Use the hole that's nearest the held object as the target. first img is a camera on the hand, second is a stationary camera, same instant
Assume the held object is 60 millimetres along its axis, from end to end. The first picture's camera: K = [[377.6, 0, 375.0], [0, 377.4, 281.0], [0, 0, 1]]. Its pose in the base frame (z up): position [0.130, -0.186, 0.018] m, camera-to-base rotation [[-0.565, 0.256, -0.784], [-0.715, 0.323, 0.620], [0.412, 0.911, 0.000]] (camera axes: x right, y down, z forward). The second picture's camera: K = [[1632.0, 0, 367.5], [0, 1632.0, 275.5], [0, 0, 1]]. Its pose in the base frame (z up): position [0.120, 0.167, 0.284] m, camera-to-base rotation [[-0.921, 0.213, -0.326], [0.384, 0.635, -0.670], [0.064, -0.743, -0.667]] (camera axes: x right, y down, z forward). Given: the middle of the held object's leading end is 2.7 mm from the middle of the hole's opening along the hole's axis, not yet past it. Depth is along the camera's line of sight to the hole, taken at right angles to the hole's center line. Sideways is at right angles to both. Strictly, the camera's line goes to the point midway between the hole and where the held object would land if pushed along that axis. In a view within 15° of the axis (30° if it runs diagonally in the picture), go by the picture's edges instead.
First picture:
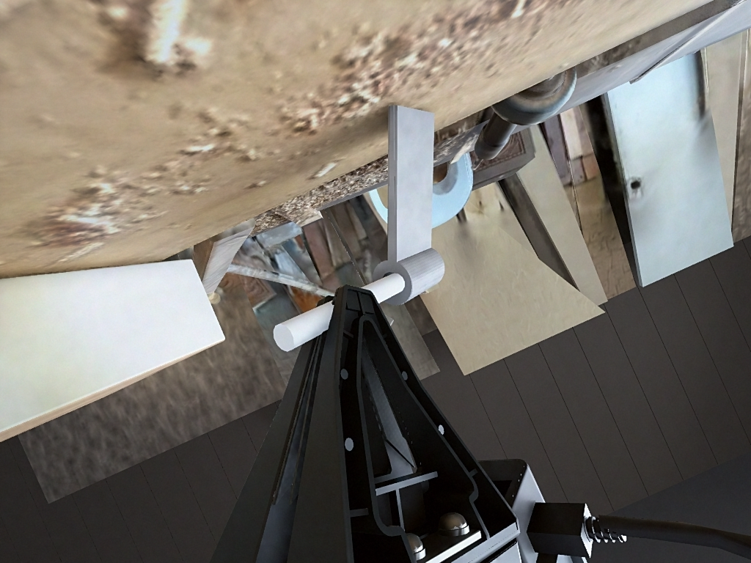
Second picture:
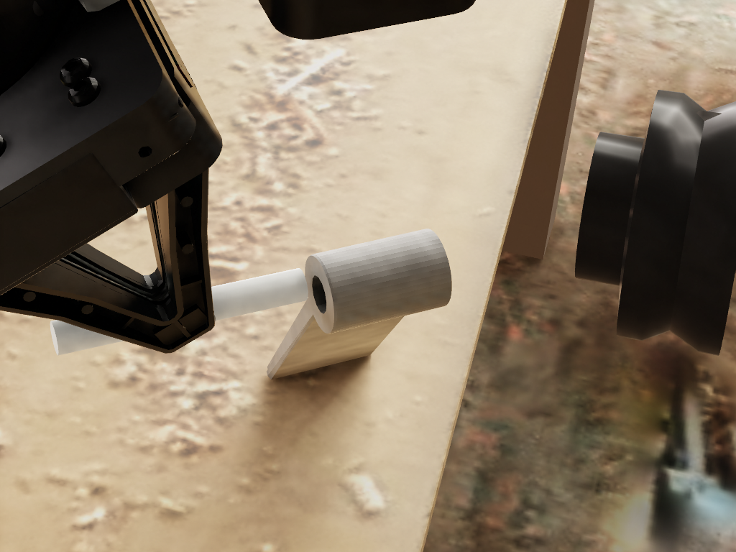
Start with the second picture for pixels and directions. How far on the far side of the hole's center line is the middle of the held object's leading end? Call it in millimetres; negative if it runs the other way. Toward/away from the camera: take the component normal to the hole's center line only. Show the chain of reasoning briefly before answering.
The second picture: leading end at (302, 284), hole at (319, 294)
The first picture: leading end at (396, 282), hole at (391, 283)
Let g be the gap along the axis, d the offset away from the second picture's camera, and s the offset downward in the second picture
s ≈ -3.3 mm
In the second picture it looks 3.3 mm out along the axis: 0.96 g + 0.3 d = 3.3
In the first picture it looks -1.7 mm out along the axis: 0.59 g - 0.59 d + 0.55 s = -1.7
Solving: g = 2.7 mm, d = 2.5 mm
Final answer: 2.5
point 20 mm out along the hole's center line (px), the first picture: (362, 297)
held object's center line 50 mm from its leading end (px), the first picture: (308, 325)
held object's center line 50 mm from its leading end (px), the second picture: (97, 329)
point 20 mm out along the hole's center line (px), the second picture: (239, 313)
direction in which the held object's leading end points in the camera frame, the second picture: [0.93, -0.20, 0.31]
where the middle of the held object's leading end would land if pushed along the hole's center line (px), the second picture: (313, 281)
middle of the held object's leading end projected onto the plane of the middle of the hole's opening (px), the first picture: (399, 281)
